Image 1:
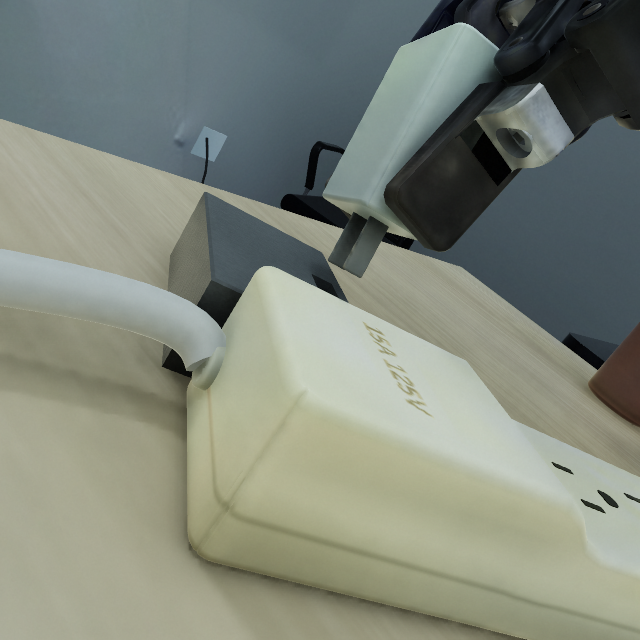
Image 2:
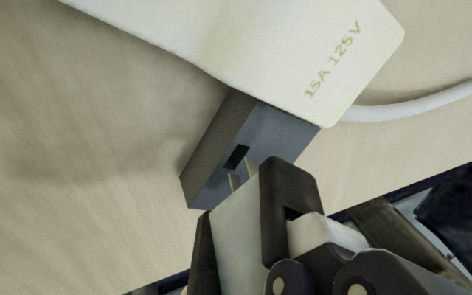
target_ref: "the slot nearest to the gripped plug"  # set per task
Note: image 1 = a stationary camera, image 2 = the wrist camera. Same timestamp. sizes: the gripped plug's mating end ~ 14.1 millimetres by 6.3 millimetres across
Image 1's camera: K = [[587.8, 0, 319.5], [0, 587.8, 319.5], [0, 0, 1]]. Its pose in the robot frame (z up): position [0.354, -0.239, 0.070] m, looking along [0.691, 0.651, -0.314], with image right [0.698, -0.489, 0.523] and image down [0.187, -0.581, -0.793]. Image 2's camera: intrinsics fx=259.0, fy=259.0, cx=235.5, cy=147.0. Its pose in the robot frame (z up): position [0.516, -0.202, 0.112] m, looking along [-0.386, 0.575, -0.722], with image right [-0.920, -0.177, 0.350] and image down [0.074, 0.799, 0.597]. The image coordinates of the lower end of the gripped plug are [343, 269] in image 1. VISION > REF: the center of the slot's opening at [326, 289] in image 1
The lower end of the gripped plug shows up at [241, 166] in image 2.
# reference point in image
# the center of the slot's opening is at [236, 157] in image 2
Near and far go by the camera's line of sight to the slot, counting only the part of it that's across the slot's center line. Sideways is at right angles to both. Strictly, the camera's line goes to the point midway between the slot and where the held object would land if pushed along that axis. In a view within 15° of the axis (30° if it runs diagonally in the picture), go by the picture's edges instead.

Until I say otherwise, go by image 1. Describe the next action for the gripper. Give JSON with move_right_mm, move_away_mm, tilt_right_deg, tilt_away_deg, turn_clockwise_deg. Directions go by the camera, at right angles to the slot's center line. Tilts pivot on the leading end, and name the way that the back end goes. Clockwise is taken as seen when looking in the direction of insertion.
{"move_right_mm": -0.9, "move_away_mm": 0.3, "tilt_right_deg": 5, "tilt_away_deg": -14, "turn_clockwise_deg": -1}

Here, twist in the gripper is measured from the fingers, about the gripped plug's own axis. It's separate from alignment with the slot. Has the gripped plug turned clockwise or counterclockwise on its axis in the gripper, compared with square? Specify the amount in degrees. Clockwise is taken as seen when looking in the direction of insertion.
clockwise, 1.3°

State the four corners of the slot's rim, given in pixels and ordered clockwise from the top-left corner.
[311, 273], [331, 283], [343, 306], [321, 295]

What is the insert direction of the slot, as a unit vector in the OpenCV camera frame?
[-0.52, 0.79, 0.31]

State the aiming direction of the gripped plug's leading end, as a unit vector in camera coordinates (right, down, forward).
[-0.48, 0.88, 0.08]

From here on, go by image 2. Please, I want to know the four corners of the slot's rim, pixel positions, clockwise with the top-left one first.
[238, 143], [250, 147], [234, 170], [222, 167]

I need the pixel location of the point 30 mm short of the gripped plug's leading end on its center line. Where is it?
[258, 230]

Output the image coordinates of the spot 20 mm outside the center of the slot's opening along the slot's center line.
[252, 187]

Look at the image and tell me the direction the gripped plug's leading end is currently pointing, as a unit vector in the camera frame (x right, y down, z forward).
[-0.20, -0.76, 0.61]

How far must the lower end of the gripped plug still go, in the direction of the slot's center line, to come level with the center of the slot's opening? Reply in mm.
8 mm

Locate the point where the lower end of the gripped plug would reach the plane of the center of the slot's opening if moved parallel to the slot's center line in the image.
[235, 156]

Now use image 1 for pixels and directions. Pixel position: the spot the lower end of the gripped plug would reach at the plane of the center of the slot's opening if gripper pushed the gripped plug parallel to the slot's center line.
[329, 291]
